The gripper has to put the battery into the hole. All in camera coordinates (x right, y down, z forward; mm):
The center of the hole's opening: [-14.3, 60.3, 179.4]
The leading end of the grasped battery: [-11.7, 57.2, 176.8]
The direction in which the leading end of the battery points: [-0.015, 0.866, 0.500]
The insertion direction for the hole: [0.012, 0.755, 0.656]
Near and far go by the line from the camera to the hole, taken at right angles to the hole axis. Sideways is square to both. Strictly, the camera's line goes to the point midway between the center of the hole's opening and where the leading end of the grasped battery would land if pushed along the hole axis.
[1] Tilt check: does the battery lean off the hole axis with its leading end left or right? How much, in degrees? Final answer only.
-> left, 3°
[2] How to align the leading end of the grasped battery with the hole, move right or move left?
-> left
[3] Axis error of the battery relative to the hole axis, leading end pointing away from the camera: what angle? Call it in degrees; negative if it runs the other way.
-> -11
